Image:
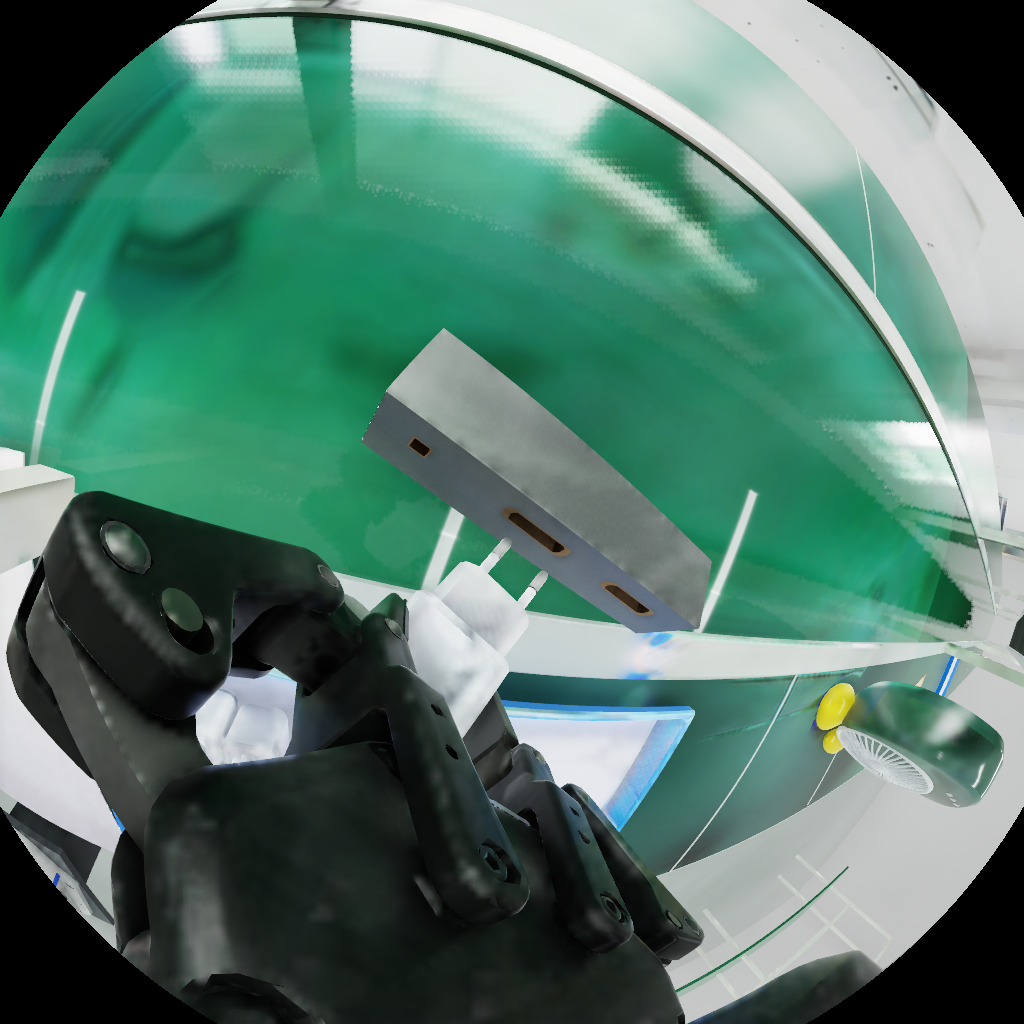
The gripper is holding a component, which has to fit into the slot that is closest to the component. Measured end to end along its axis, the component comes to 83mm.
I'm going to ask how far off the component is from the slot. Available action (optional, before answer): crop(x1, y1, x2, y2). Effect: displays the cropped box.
crop(310, 410, 620, 720)
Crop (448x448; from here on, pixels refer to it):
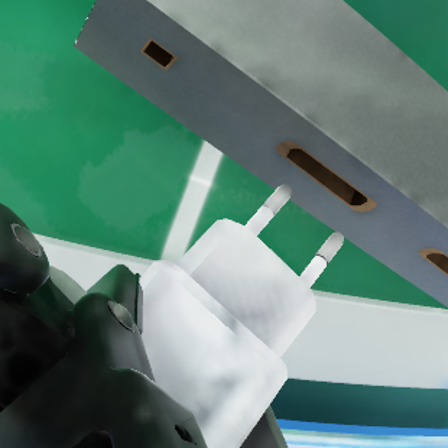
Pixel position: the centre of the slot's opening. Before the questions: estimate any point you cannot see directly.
(327, 178)
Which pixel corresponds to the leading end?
(314, 211)
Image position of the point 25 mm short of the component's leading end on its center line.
(256, 280)
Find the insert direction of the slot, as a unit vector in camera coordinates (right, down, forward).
[0.38, -0.79, 0.49]
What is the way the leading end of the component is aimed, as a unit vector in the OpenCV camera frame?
[0.57, -0.62, 0.53]
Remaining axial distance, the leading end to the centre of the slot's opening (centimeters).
1.0 cm
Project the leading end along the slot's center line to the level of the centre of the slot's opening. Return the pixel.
(328, 178)
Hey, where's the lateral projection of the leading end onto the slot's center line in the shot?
(313, 210)
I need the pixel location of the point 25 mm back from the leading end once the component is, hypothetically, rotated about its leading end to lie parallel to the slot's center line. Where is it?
(276, 296)
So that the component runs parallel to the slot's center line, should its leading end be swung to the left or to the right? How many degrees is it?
14 degrees left
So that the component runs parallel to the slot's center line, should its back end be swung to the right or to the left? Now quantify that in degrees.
14 degrees right
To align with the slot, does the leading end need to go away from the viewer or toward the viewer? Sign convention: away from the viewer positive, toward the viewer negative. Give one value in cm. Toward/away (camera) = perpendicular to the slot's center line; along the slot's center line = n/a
0.0
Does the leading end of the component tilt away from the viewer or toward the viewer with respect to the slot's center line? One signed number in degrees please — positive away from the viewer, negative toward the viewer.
6
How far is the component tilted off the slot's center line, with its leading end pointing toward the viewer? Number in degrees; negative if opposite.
-6
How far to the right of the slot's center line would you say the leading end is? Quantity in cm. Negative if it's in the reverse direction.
0.0
